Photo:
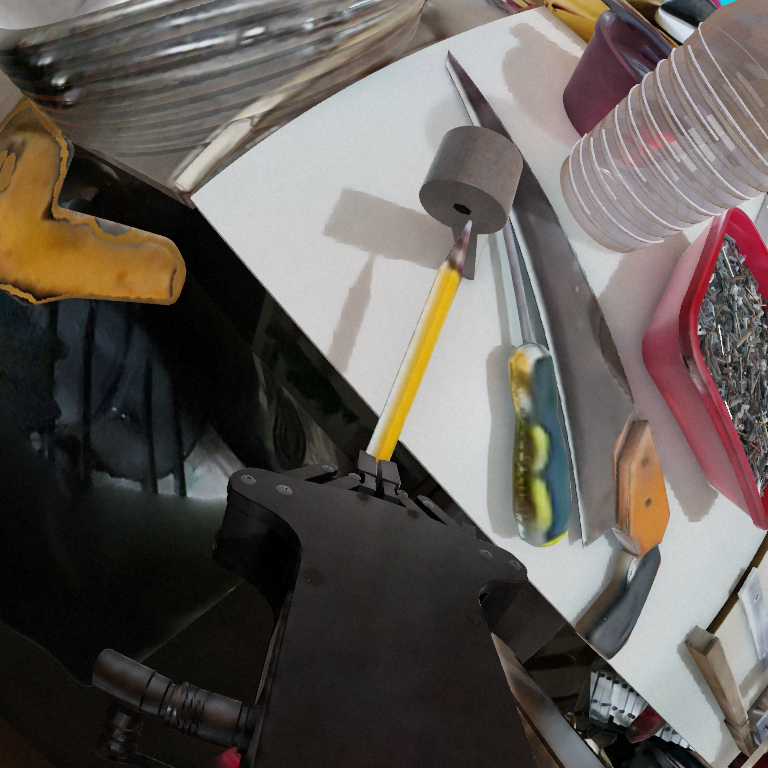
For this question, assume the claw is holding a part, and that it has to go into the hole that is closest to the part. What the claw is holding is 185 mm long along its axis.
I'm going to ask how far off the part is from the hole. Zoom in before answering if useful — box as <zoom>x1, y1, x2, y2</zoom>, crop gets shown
<zoom>420, 180, 530, 290</zoom>
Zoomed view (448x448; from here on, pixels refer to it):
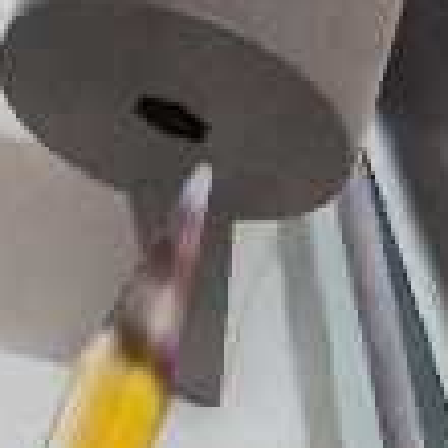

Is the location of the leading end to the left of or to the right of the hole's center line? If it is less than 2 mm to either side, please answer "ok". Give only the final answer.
right

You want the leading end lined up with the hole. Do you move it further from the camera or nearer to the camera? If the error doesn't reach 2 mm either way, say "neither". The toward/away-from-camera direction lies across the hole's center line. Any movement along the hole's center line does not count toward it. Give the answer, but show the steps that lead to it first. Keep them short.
Leading end at (205, 166), hole at (172, 119)
Gap along the axis ≈ 0.8 mm
Pushed straight in, it lands at (207, 160)
Its miss has a component of 26.8 px further from the camera
Scale that way ≈ 4.78 px/mm
Offset = 26.8 / 4.78 = 5.6 mm
Answer: nearer

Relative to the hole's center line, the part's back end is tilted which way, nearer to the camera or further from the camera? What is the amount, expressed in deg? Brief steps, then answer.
Leading end at (205, 166)
30 mm back along its center line: (111, 411)
If it were straight, that would be at (123, 404)
The difference has a component of 12.1 px further from the camera
At about 3.6 px/mm, that's 12.1 / 3.6 = 3.4 mm
Its back end leans asin(3.4 / 30) = 7° that way, so its leading end points nearer to the camera
Answer: 7° further

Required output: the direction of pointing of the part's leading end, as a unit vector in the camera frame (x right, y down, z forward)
[0.37, -0.93, -0.03]

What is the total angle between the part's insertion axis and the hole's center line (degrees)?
7
